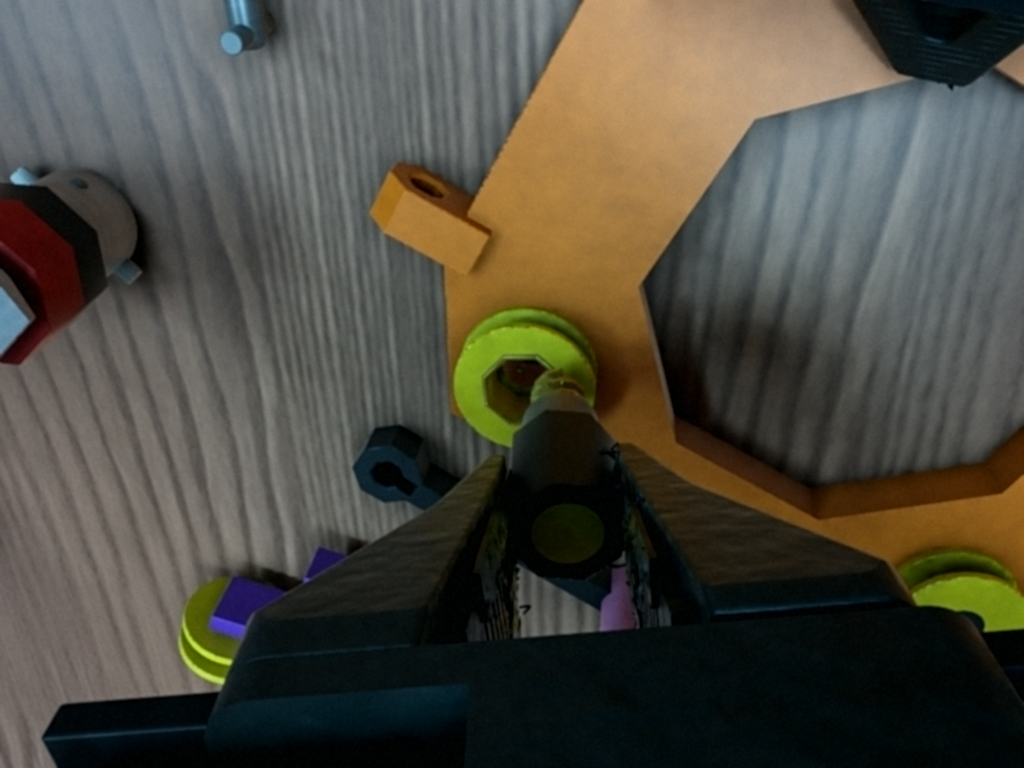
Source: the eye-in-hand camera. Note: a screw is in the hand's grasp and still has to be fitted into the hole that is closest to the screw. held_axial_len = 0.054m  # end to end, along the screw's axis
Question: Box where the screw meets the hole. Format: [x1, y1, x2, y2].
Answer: [440, 240, 730, 530]
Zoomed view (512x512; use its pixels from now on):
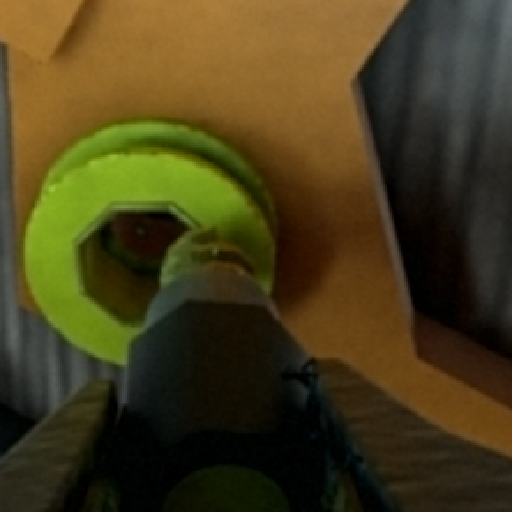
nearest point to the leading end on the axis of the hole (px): x=142, y=292
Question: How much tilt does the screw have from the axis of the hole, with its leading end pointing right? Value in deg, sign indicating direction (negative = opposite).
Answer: -6
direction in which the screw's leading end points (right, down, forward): [0.01, -0.46, 0.89]
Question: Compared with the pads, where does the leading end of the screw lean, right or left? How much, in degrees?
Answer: 0°
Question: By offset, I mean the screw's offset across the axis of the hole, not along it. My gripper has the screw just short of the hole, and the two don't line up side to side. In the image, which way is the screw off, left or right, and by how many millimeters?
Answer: Right, 7.7 mm
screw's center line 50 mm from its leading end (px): x=223, y=497
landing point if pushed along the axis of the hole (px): x=211, y=240
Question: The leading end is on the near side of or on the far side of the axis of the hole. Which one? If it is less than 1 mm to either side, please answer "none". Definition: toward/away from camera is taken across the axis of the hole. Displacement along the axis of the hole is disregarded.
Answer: near side
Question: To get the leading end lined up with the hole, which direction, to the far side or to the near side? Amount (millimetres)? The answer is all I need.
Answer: far side, 6.0 mm
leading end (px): x=207, y=265
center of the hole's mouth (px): x=147, y=267
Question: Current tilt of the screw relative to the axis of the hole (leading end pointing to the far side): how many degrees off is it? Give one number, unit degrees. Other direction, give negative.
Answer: 4
